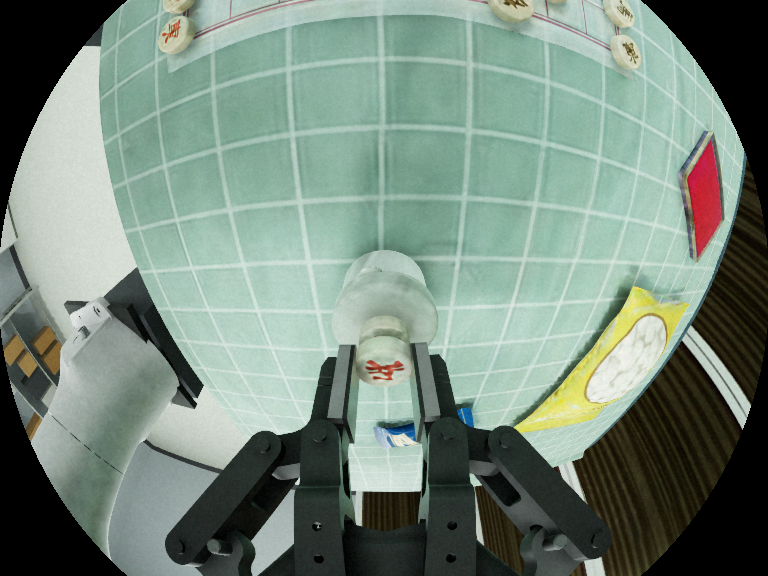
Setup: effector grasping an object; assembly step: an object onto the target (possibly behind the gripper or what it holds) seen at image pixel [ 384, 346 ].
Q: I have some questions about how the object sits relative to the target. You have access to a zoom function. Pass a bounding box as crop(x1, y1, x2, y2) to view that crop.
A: crop(320, 300, 420, 400)
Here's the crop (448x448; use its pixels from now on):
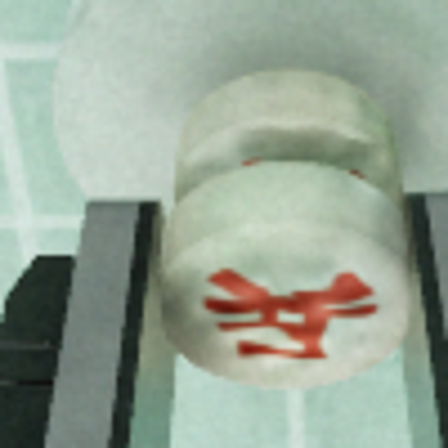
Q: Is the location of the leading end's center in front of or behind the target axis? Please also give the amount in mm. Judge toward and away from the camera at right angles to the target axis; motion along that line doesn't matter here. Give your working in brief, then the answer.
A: Leading end at (285,242), target at (288,209)
Gap along the axis ≈ 9.0 mm
Pushed straight on, it lands at (284,180)
Its miss has a component of 29.5 px toward the viewer
Scale that way ≈ 6.6 px/mm
Offset = 29.5 / 6.6 = 4.5 mm
=> 4.5 mm in front
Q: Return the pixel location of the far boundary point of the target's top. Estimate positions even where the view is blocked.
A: (289,284)
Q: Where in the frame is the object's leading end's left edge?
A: (160,243)
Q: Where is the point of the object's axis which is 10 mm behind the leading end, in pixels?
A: (286,321)
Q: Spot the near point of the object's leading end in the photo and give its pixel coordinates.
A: (283,153)
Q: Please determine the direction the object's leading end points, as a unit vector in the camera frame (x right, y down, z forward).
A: [-0.01, -0.56, 0.83]
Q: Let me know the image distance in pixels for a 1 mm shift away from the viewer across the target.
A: 6.4
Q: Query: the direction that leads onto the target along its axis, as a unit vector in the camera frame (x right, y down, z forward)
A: [-0.01, -0.54, 0.84]
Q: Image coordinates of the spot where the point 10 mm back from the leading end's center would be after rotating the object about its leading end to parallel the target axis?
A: (286,320)
